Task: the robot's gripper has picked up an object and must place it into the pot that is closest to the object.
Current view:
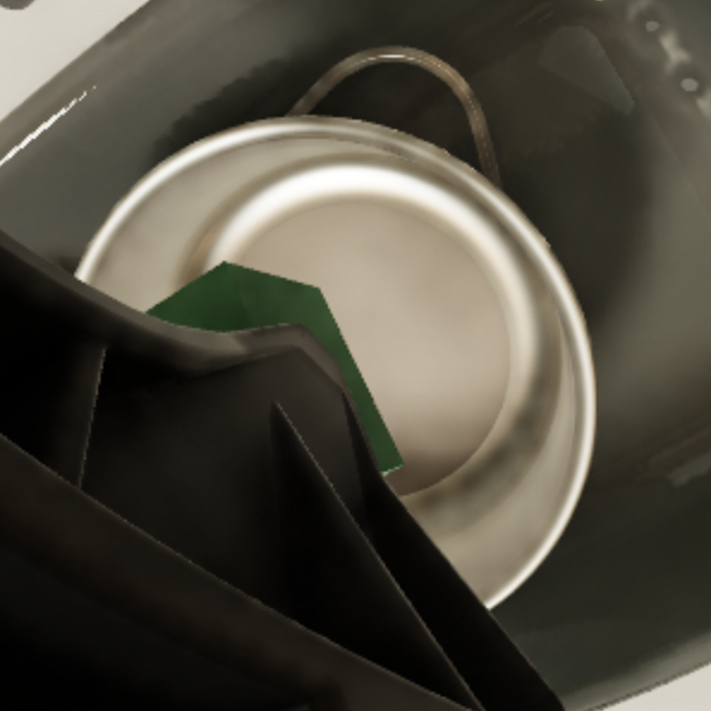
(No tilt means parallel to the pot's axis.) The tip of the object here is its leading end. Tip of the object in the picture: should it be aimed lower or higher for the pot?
higher
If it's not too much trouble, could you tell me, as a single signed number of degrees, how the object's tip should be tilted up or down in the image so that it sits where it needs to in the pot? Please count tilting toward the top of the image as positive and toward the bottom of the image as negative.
+13°
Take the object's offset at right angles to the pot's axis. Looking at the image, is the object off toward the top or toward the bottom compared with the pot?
It's off toward the top of the image.
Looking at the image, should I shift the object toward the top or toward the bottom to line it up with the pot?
Shift it toward the bottom of the image.
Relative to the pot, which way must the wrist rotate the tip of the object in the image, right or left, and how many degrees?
Left, 8 degrees
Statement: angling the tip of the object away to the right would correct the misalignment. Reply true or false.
false
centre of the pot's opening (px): (300, 411)
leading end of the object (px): (305, 404)
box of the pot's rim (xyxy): [69, 131, 584, 643]
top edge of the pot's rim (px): (301, 130)
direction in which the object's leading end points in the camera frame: [0.43, 0.17, 0.89]
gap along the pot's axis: 9 mm
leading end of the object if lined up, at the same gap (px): (287, 423)
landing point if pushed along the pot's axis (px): (318, 392)
